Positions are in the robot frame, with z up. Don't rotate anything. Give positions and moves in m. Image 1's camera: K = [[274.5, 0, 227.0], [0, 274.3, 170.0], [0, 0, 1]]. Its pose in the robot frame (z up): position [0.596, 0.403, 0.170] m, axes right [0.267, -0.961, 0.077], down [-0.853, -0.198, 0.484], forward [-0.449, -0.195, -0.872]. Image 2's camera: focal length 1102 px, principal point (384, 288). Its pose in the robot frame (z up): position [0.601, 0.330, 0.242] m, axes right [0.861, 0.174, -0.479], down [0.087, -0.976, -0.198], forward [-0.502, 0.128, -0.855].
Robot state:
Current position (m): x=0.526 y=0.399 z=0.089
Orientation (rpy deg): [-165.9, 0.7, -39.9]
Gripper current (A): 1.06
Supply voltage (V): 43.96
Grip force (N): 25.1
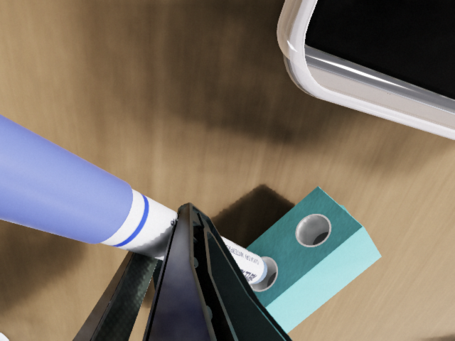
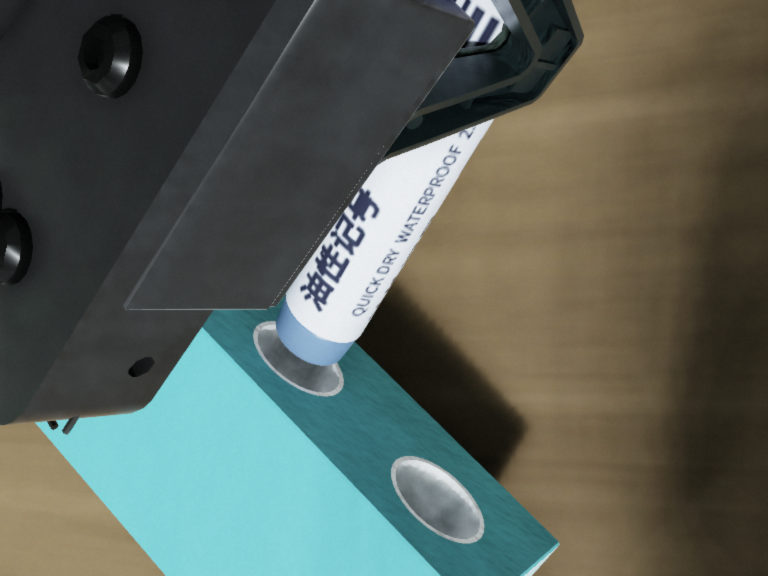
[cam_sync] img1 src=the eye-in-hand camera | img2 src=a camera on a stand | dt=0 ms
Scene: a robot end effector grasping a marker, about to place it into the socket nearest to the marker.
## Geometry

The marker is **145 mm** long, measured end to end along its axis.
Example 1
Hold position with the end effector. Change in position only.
x=0.000 y=0.000 z=0.000
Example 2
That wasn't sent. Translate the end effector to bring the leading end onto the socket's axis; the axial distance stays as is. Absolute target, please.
x=0.527 y=0.398 z=0.090
